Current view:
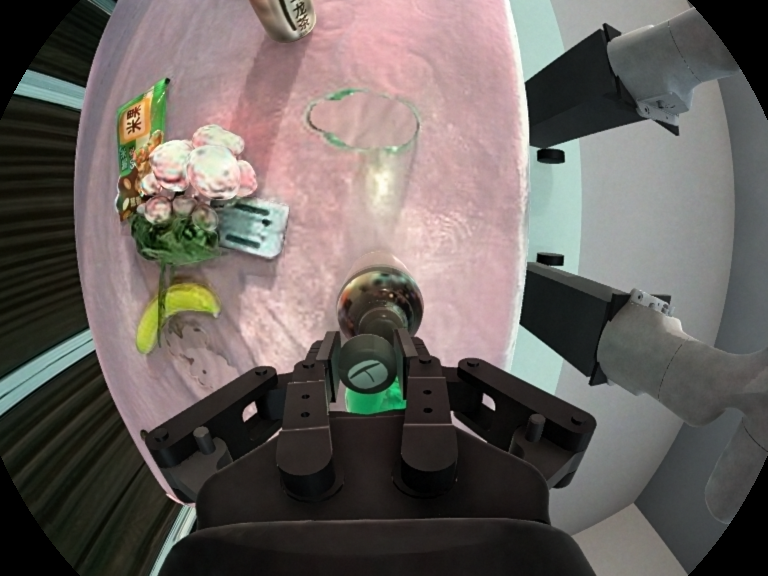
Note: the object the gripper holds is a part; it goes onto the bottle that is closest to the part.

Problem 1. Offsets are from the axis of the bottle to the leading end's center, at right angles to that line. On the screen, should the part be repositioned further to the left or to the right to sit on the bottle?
It should be repositioned further to the right.
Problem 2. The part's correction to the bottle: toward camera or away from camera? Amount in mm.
Toward camera, 6.0 mm.
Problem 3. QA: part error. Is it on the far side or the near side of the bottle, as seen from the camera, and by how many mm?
Far side, 6.0 mm
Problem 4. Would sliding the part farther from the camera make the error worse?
Yes
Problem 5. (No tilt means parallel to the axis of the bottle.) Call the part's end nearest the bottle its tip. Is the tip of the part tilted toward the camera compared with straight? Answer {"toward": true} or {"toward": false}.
{"toward": true}
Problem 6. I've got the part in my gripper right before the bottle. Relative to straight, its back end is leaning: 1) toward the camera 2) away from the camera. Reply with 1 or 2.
2
